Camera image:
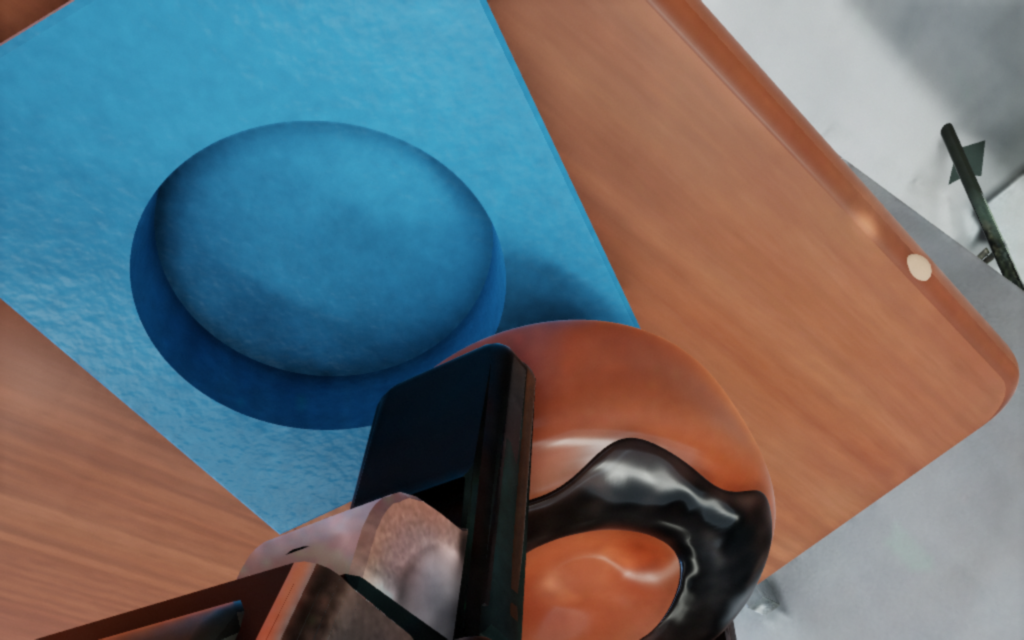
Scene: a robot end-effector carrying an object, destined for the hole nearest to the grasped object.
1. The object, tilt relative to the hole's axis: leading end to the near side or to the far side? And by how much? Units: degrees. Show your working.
If it were straight, the object would be seen about 48° from end-on
It's seen about 46° from end-on
Its rear end leans 48 - 46 = 2° to the near side, so its leading end points to the far side
So: Far side, 2 degrees

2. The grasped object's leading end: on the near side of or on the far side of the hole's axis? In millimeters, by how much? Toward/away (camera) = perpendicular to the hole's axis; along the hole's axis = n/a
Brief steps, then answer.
Leading end at (552, 461), hole at (328, 297)
Gap along the axis ≈ 24.4 mm
Pushed straight in, it lands at (525, 368)
Its miss has a component of 95.8 px to the far side
Scale that way ≈ 4.44 px/mm
Offset = 95.8 / 4.44 = 21.6 mm
So: Far side, 21.6 mm

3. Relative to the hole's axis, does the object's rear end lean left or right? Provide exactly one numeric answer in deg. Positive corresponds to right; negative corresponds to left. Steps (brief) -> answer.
Leading end at (552, 461)
20 mm back along its center line: (578, 561)
If it were straight, that would be at (581, 564)
The difference has a component of 3.1 px left
At about 6.94 px/mm, that's 3.1 / 6.94 = 0.4 mm
Its rear end leans asin(0.4 / 20) = 1° that way, so its leading end points right
So: -1

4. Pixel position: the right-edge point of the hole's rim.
(506, 275)

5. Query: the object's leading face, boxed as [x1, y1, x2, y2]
[373, 314, 721, 574]

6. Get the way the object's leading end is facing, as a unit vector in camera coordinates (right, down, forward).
[-0.14, -0.55, 0.82]

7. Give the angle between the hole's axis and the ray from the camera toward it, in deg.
33 degrees
